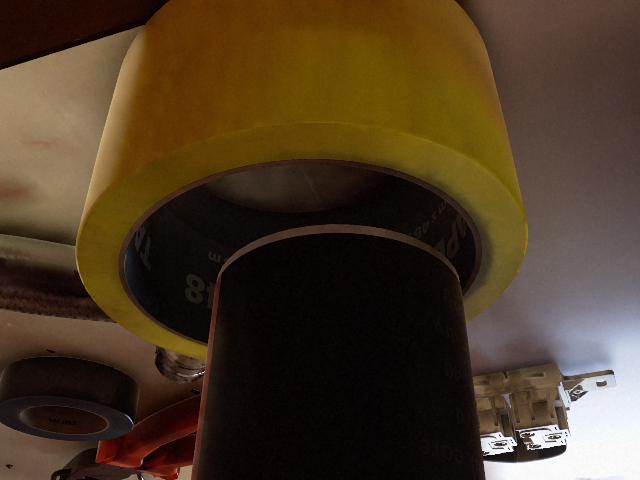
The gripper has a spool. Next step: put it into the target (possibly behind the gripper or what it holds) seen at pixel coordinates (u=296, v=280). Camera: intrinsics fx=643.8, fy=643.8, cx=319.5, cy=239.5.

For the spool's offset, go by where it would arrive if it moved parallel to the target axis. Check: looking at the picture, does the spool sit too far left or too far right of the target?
Too far right
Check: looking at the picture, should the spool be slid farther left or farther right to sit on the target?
Farther left
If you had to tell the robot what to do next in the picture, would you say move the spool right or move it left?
I'd say move it left.
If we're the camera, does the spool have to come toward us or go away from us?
away from us
